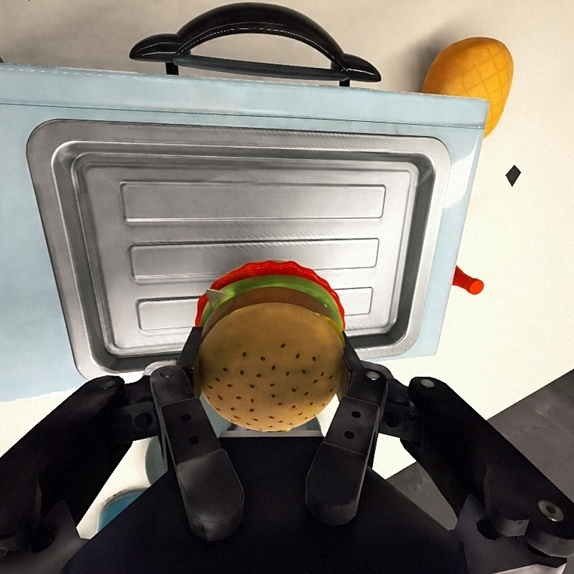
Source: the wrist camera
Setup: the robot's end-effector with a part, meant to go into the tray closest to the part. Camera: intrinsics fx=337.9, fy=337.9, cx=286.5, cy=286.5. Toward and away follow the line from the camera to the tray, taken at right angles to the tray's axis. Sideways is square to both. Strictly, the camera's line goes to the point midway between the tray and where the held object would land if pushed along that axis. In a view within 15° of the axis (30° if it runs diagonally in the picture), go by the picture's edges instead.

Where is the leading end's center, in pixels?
(268, 312)
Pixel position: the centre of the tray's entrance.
(266, 264)
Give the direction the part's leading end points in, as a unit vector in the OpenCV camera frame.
[-0.05, -0.52, 0.85]
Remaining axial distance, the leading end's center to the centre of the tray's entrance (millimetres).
25.0 mm
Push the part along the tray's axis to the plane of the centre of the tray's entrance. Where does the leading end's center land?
(262, 295)
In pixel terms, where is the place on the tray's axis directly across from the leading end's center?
(273, 278)
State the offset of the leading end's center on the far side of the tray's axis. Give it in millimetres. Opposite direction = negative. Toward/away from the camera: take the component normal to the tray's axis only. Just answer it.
17.8
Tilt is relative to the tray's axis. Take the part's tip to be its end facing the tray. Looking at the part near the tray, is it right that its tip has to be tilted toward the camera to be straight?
No
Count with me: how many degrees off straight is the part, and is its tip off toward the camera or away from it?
5.9 degrees, toward the camera.
